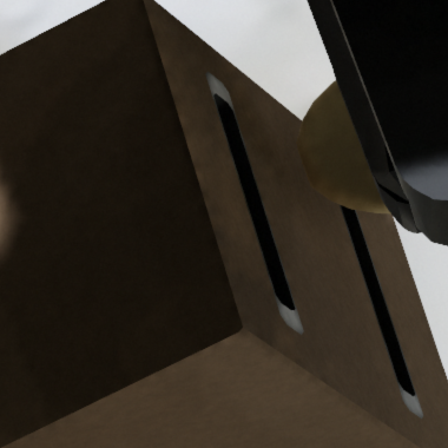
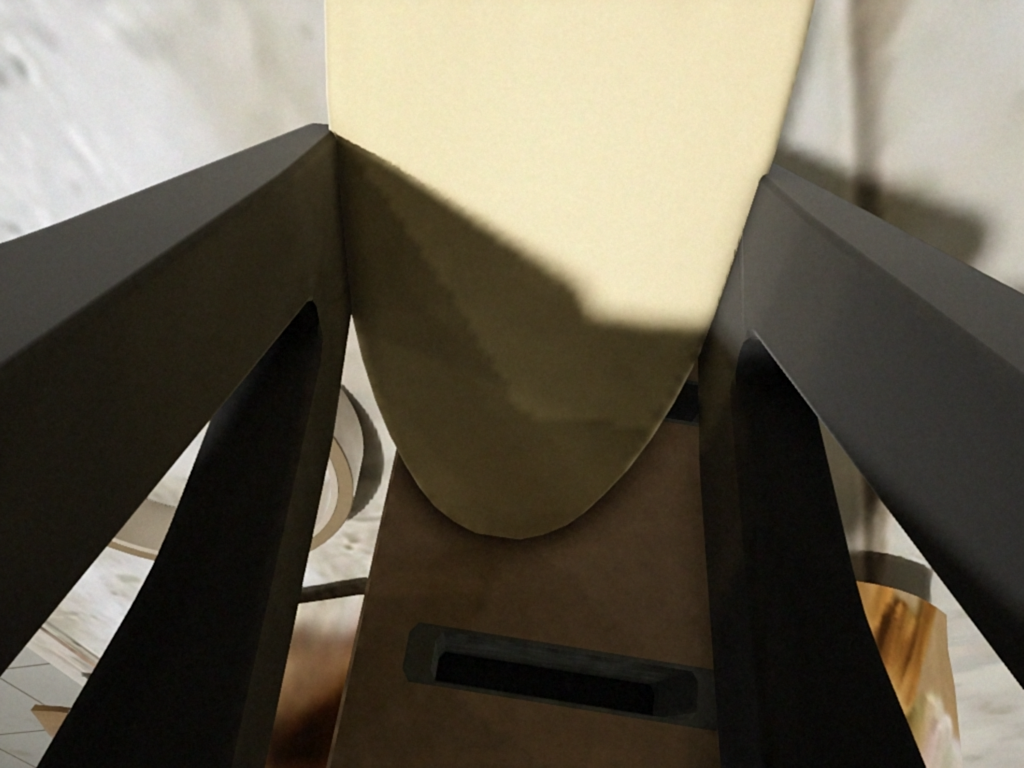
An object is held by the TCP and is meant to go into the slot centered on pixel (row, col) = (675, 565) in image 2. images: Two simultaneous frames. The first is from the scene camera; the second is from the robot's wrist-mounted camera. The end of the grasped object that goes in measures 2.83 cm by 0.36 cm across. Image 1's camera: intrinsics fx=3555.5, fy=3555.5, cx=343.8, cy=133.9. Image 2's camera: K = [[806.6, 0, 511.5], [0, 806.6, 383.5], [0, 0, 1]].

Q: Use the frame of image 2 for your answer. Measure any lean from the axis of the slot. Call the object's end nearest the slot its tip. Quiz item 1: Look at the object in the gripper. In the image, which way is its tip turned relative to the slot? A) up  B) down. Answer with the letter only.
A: B

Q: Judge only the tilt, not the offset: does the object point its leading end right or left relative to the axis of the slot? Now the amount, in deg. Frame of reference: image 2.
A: Left, 1°

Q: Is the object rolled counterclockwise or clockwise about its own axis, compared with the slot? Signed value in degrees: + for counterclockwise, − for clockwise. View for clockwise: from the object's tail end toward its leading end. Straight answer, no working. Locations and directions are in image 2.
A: 0

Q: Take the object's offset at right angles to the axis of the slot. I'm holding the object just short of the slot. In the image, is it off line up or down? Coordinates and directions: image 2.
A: up

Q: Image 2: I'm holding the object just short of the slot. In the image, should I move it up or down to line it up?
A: down
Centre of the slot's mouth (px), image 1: [253, 200]
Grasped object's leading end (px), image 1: [303, 164]
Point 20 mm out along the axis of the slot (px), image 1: [397, 129]
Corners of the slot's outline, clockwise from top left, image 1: [212, 90], [231, 105], [296, 314], [277, 300]
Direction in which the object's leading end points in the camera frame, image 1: [-0.95, 0.31, -0.08]
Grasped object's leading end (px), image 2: [499, 526]
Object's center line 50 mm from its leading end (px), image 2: [548, 129]
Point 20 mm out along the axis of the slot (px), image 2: [593, 658]
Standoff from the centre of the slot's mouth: 3 mm
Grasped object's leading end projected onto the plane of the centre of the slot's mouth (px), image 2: [498, 532]
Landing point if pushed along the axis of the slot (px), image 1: [285, 173]

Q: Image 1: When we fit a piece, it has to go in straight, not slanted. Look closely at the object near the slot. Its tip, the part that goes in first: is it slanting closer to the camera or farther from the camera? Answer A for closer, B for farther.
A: A
